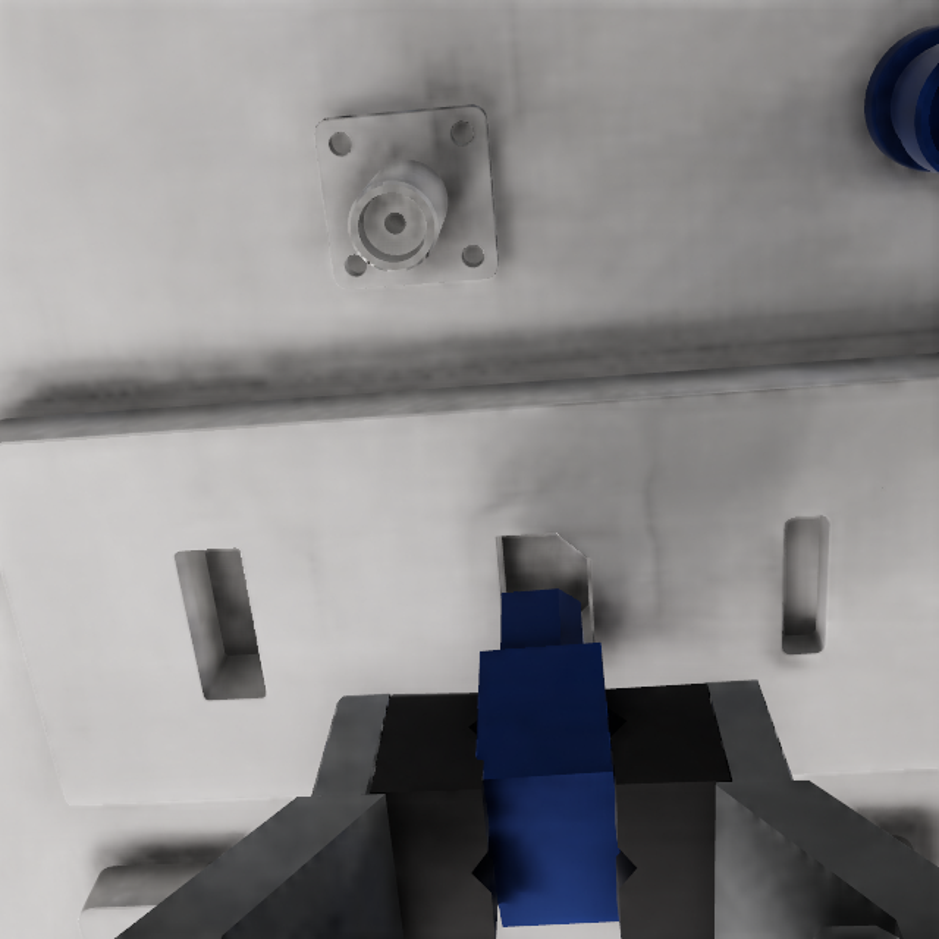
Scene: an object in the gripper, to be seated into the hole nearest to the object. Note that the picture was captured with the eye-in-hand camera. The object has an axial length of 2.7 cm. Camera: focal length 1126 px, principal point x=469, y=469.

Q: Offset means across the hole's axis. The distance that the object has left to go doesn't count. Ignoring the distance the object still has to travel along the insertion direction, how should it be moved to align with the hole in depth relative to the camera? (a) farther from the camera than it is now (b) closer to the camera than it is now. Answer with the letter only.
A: b

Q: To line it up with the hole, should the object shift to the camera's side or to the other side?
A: the camera's side

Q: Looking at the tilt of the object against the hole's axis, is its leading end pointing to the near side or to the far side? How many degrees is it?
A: 12 deg to the near side

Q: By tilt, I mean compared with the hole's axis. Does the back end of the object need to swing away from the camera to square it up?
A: No

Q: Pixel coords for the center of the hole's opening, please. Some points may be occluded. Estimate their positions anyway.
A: x=547, y=608

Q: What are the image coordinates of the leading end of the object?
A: x=546, y=647

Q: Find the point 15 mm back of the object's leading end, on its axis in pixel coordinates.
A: x=550, y=753

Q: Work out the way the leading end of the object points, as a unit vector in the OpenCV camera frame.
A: [0.03, -0.56, 0.83]

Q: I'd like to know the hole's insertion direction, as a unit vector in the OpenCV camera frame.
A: [0.04, -0.38, 0.92]

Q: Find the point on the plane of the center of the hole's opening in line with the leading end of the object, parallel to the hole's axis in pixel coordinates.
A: x=546, y=625
